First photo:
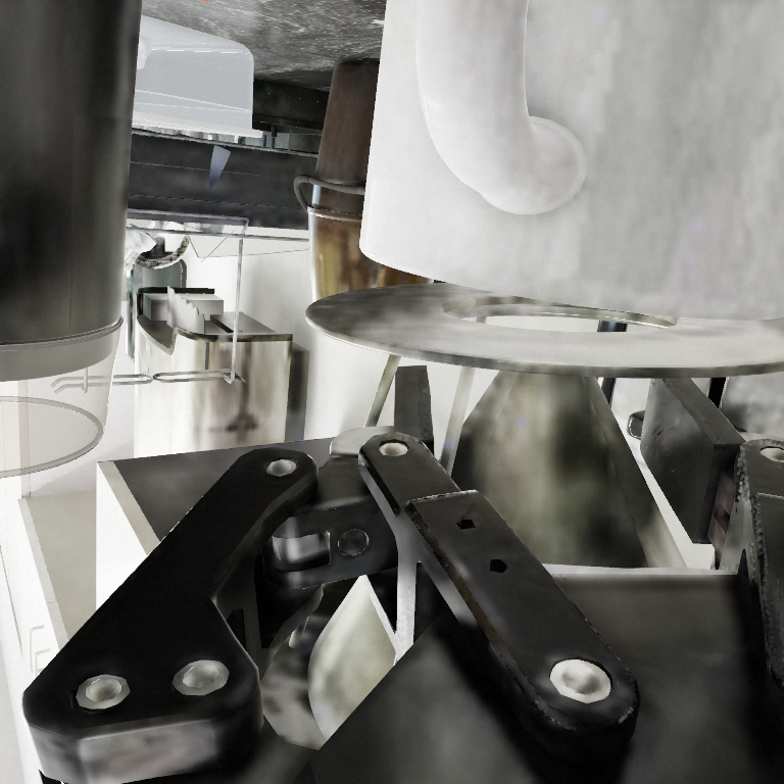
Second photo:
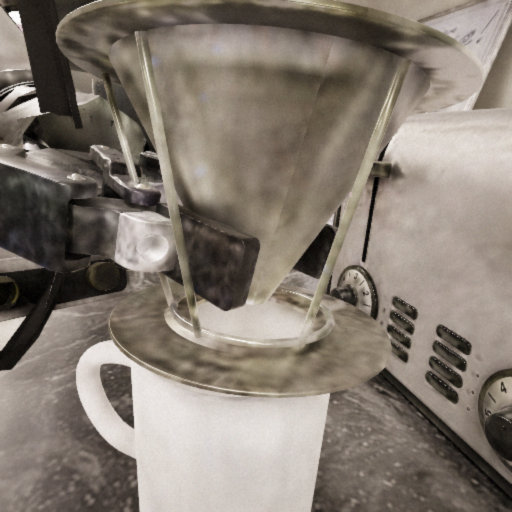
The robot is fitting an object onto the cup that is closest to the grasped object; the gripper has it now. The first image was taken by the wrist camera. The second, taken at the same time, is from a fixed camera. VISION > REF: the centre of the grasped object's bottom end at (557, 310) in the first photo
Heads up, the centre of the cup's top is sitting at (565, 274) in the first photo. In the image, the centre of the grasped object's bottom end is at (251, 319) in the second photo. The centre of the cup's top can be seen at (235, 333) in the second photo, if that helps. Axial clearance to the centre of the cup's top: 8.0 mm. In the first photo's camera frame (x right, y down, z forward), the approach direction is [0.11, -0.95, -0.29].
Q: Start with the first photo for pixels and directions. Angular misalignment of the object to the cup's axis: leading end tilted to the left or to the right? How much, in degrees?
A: left, 6°
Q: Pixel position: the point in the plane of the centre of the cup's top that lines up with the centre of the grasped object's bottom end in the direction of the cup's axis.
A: (564, 271)
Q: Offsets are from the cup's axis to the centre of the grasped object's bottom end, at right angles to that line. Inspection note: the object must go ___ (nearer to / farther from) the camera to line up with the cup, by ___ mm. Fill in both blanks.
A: Nearer to, 6.6 mm
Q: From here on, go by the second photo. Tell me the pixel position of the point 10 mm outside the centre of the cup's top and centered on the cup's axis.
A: (236, 309)
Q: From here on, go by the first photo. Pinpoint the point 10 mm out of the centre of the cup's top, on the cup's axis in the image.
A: (556, 326)
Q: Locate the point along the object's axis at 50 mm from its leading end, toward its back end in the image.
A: (540, 538)
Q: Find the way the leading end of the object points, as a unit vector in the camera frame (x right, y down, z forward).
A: [0.02, -0.97, -0.26]
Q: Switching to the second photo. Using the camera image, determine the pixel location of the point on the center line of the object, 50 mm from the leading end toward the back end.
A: (265, 185)
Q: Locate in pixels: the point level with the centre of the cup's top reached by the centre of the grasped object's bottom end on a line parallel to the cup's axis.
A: (250, 337)
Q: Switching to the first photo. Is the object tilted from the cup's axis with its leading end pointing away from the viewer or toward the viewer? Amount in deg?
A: 0°
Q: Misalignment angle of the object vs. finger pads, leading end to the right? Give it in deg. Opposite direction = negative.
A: 0
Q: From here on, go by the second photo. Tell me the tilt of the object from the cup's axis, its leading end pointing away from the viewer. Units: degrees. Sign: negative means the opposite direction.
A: -6
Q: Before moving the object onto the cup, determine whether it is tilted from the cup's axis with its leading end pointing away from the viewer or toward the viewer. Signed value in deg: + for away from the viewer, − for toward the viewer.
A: -6
